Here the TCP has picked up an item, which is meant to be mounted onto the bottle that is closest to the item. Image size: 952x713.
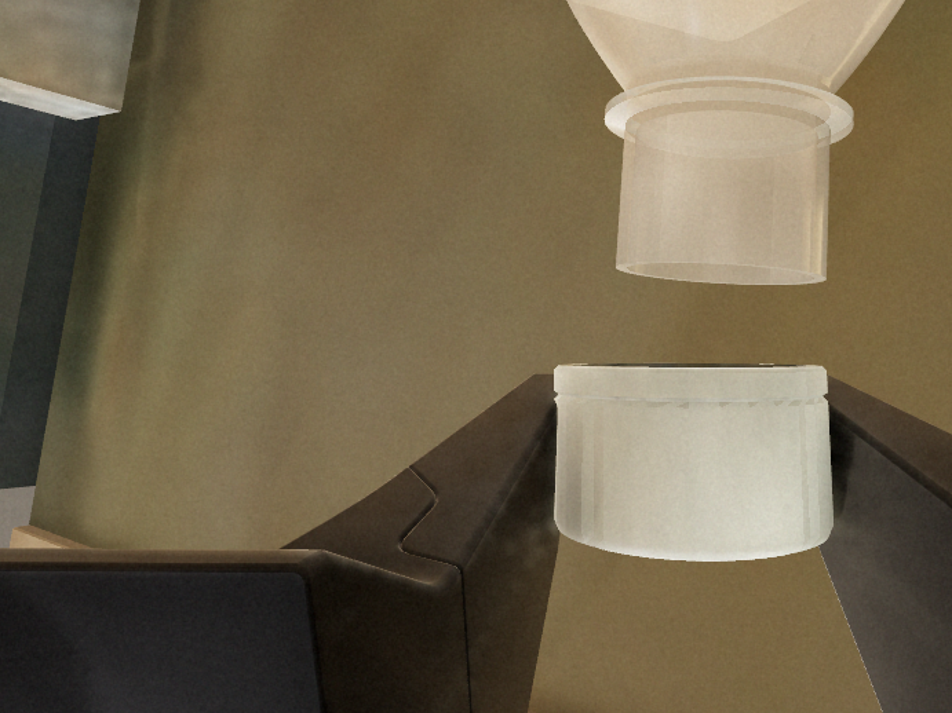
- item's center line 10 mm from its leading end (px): [688, 449]
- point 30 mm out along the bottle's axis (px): [705, 535]
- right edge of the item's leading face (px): [824, 365]
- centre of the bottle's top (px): [718, 274]
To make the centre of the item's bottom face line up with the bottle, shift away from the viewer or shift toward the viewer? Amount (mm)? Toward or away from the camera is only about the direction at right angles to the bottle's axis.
2.4 mm toward
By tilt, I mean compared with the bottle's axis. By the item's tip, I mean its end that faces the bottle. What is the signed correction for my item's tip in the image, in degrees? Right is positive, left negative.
4.2°
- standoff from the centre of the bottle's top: 11.0 mm
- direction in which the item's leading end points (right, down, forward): [0.00, -0.99, 0.15]
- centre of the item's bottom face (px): [687, 365]
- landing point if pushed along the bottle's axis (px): [692, 275]
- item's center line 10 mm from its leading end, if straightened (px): [682, 449]
